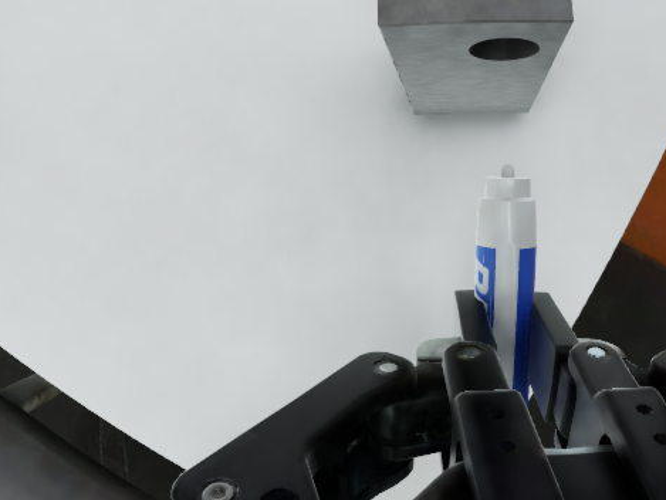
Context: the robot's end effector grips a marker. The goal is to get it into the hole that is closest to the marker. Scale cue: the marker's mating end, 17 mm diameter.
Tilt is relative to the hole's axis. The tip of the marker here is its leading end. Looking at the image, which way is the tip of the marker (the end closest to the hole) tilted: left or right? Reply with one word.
right

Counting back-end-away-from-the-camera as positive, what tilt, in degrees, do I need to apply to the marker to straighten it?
-8 degrees

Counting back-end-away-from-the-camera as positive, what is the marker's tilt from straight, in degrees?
8 degrees

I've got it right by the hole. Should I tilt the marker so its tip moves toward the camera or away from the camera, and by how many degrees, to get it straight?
Tip away from the camera, 8°

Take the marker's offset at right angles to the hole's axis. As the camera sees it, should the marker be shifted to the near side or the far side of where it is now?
the near side

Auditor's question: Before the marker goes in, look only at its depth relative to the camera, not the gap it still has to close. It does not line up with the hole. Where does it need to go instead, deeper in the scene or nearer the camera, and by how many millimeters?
Nearer the camera, 12 mm

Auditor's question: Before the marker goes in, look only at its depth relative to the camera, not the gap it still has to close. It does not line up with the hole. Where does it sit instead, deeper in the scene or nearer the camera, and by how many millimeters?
Deeper in the scene, 12 mm
